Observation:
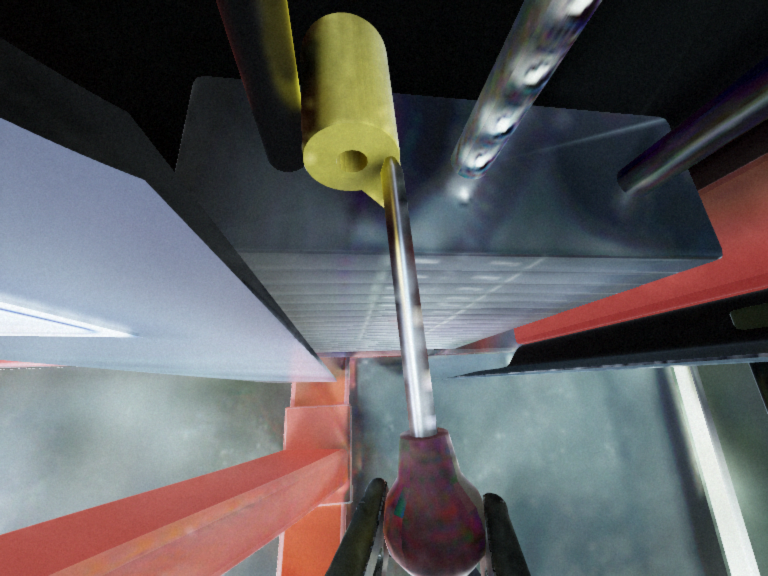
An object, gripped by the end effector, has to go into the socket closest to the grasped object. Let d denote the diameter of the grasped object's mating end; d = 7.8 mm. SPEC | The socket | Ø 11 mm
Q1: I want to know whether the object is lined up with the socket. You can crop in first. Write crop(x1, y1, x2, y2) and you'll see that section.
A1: crop(310, 80, 470, 240)
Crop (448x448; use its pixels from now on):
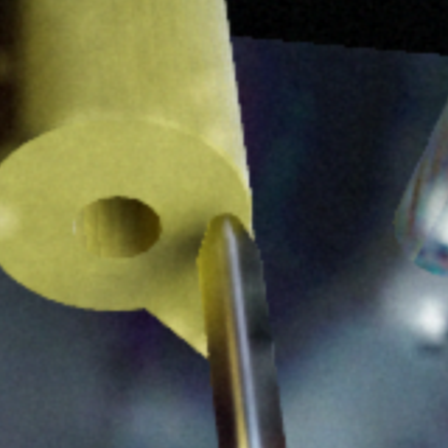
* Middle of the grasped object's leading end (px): [224, 223]
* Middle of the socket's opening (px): [117, 229]
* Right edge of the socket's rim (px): [162, 224]
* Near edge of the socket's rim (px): [111, 196]
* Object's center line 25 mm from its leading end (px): [247, 409]
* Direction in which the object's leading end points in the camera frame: [-0.10, -0.97, 0.21]
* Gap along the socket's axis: 1.2 mm
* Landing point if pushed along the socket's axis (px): [223, 216]
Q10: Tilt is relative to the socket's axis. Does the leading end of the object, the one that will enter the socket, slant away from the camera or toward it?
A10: toward
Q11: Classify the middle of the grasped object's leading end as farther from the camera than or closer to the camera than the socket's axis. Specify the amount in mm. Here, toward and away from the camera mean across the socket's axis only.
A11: Closer, 0.5 mm
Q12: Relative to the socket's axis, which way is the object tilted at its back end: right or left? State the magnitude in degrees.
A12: 0 deg
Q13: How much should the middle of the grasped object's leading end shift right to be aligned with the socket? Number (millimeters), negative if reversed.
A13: -13.4
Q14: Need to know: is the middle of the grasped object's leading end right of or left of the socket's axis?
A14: Right
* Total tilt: 5 deg
